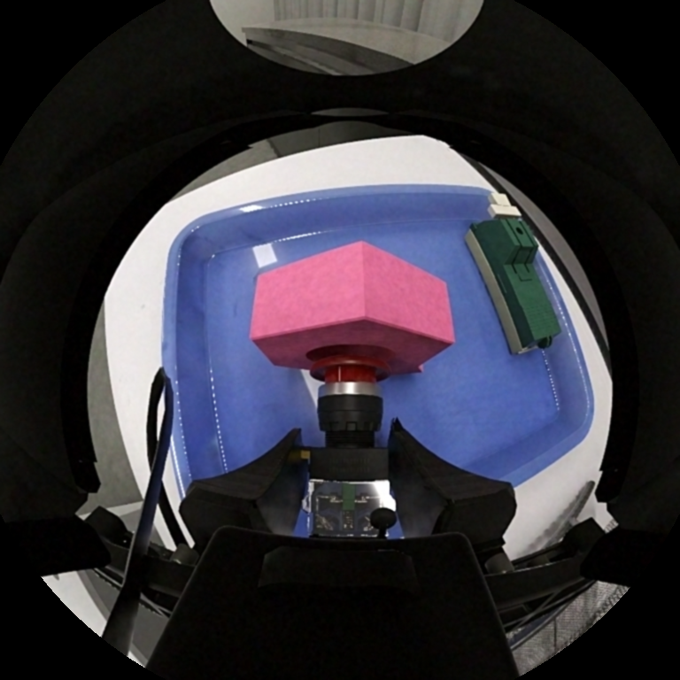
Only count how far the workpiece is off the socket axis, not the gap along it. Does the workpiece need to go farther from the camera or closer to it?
Closer to the camera, by 5.0 mm.
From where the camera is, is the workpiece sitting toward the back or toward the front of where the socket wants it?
back
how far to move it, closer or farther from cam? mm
closer, 5.0 mm
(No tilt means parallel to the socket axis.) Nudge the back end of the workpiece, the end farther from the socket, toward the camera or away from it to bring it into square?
Away from it
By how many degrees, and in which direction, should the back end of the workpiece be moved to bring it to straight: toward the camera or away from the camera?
5°, away from the camera
